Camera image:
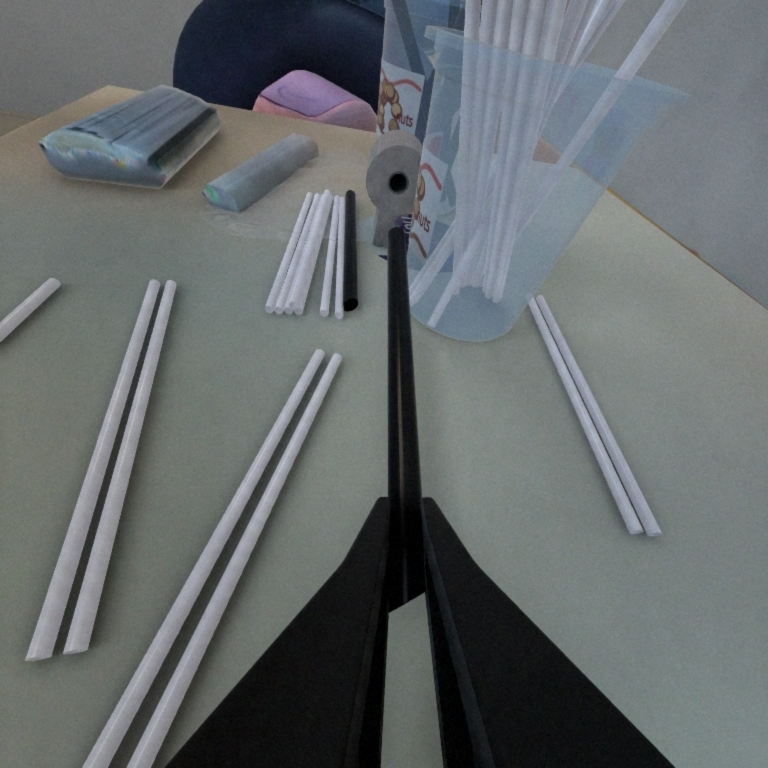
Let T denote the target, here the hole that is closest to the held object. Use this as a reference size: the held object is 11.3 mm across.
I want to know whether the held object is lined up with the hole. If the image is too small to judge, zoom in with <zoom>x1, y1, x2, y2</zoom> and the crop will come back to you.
<zoom>330, 130, 460, 260</zoom>
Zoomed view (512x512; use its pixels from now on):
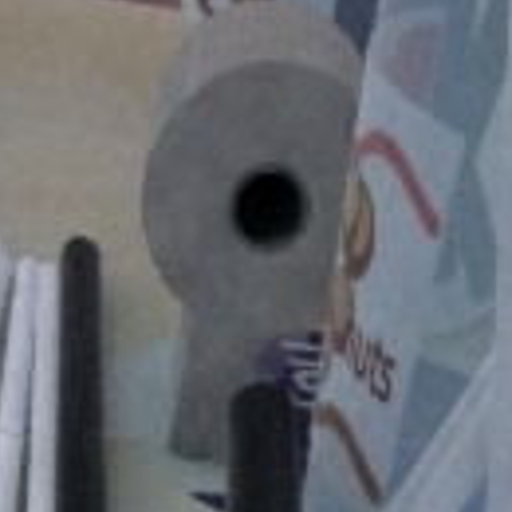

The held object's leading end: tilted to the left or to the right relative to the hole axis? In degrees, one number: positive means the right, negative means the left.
0

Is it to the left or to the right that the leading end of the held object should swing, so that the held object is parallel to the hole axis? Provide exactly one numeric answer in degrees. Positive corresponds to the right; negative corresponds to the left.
0

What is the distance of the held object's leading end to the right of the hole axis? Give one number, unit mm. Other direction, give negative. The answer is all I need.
-3.4

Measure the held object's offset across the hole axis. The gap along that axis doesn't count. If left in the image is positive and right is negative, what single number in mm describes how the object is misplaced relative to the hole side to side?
+3.4 mm

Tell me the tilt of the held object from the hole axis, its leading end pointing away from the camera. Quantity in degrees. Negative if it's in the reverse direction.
-2

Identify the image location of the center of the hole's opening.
(269,209)

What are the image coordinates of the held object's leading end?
(261,416)

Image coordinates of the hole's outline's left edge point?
(235,212)

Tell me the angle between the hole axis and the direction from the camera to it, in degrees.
18

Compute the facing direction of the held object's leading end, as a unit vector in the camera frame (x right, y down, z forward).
[0.01, -0.77, 0.64]

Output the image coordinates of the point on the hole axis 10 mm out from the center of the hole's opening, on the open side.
(270,227)

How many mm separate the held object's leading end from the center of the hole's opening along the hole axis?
93.3 mm

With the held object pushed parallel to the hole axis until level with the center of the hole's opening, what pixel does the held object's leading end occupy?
(252,209)
